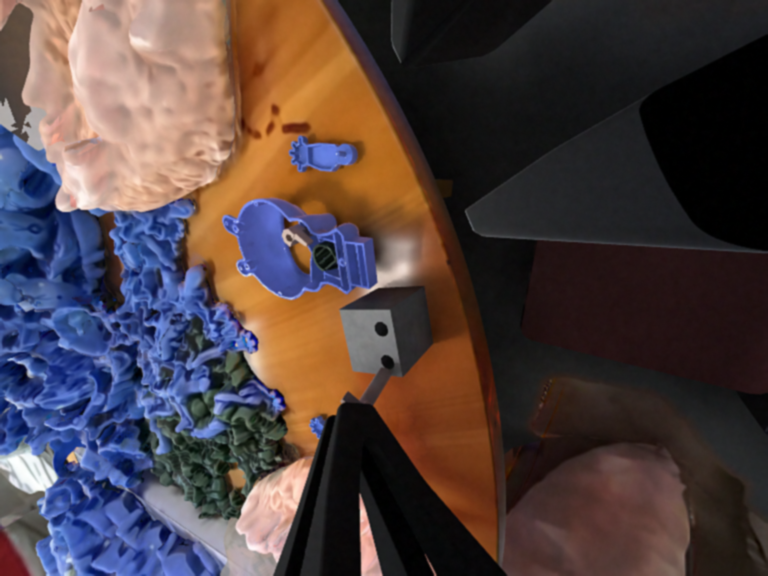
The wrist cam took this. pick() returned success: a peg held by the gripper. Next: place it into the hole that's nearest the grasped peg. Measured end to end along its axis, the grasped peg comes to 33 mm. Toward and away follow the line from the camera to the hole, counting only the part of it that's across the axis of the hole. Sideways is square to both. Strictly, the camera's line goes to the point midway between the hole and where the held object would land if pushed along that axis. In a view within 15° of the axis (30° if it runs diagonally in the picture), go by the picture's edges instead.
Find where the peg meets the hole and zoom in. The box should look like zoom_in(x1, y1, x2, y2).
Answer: zoom_in(330, 320, 430, 420)
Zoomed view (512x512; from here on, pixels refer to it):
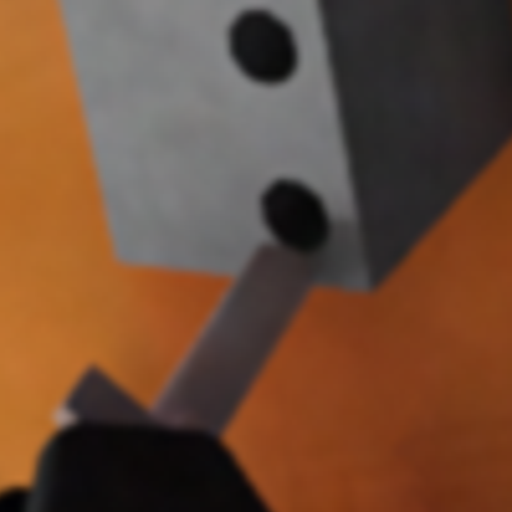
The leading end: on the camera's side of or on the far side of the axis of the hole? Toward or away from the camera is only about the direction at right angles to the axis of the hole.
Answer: Far side
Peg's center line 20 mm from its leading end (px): (190, 414)
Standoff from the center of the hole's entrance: 3 mm
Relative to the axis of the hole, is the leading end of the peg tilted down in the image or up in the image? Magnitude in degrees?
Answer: Up, 9°
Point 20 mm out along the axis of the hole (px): (178, 325)
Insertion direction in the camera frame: [0.50, -0.28, 0.82]
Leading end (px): (281, 270)
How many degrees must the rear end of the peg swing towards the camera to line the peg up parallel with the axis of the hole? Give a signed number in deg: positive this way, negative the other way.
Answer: -1
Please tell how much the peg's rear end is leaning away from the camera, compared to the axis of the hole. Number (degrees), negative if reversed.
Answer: -1
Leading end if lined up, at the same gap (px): (276, 232)
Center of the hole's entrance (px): (295, 215)
